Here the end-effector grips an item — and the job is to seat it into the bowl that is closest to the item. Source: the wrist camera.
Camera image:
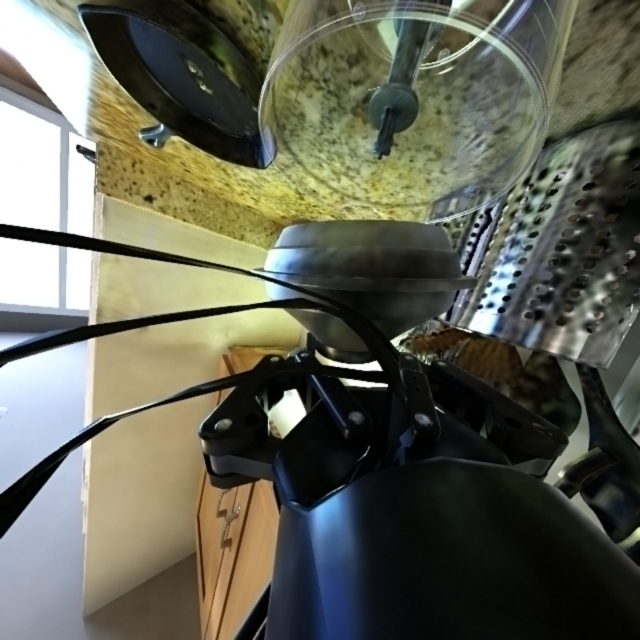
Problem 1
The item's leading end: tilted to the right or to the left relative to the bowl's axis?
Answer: left
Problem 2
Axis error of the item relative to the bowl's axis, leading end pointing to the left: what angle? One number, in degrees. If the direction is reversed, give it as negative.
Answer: 12
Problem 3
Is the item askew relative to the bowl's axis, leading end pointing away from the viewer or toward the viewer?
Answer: toward
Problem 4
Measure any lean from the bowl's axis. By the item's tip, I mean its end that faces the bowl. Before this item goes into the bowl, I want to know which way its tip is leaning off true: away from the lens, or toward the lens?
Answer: Toward the lens
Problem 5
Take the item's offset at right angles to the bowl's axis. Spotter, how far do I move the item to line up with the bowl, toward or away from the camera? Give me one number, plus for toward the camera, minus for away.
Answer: +12 mm
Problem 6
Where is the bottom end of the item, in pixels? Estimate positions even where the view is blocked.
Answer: [358, 234]
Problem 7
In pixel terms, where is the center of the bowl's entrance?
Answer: [376, 176]
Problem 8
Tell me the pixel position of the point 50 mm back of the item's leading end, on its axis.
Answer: [352, 305]
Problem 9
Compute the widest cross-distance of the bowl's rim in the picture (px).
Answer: 272 px
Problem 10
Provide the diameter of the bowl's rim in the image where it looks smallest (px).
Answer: 206 px
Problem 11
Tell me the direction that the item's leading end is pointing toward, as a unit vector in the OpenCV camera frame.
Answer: [0.03, -0.95, -0.31]
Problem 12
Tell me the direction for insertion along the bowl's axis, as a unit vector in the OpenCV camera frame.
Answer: [0.25, -0.95, -0.17]
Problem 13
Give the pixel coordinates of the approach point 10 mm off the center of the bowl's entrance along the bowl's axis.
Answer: [371, 194]
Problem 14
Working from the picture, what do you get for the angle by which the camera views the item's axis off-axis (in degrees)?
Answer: 83°
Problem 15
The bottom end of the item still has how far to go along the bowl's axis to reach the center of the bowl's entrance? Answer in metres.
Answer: 0.030 m
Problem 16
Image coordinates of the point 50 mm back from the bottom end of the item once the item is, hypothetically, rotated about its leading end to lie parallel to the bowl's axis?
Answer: [338, 304]
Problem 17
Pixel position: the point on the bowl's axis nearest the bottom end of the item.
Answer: [361, 229]
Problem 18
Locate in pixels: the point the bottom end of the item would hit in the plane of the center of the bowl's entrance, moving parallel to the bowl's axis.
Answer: [371, 187]
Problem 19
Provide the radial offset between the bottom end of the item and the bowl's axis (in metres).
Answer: 0.012 m
